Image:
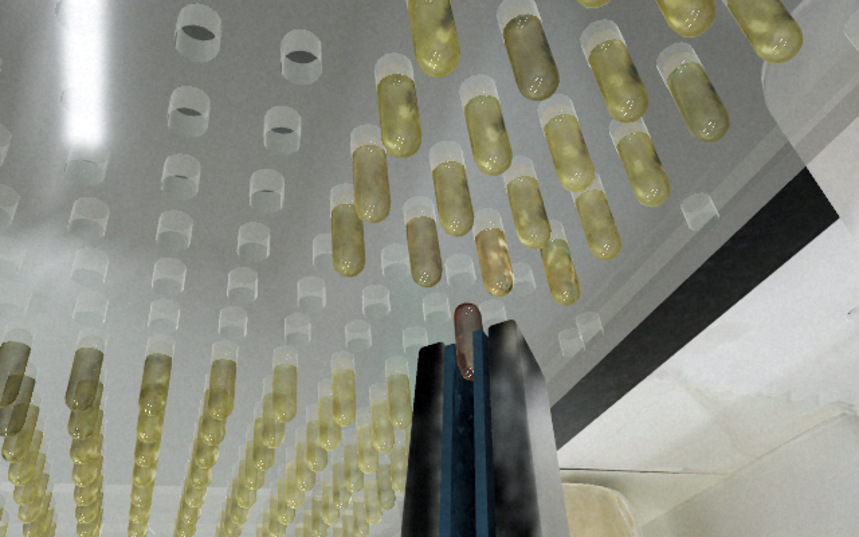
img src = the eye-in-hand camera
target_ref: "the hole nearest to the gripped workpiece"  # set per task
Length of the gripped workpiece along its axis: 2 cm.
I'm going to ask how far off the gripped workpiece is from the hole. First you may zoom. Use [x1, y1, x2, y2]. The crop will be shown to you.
[360, 190, 540, 370]
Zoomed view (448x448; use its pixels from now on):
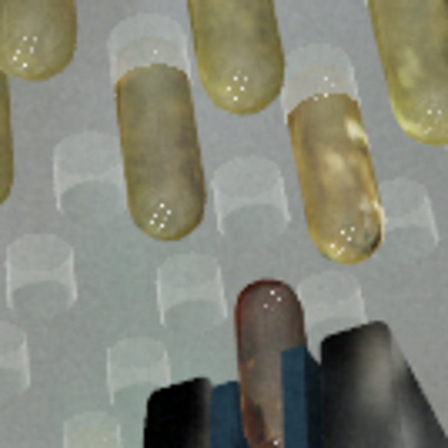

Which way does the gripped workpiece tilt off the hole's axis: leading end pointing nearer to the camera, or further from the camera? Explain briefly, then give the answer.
If it were straight, the gripped workpiece would be seen about 57° from end-on
It's seen about 49° from end-on
Its rear end leans 57 - 49 = 8° nearer to the camera, so its leading end points further from the camera
Answer: Further

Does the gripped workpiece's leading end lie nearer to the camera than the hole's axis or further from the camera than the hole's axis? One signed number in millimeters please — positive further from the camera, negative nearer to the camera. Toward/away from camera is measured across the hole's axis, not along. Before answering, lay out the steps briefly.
Leading end at (265, 286), hole at (254, 224)
Gap along the axis ≈ 5.8 mm
Pushed straight in, it lands at (256, 234)
Its miss has a component of 9.7 px further from the camera
Scale that way ≈ 6.37 px/mm
Offset = 9.7 / 6.37 = 1.5 mm
Answer: 1.5
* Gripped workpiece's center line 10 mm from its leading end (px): (274, 374)
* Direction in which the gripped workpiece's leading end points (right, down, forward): [-0.04, -0.71, 0.70]
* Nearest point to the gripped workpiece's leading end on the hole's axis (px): (263, 277)
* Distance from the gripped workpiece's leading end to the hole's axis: 1.5 mm
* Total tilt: 9°
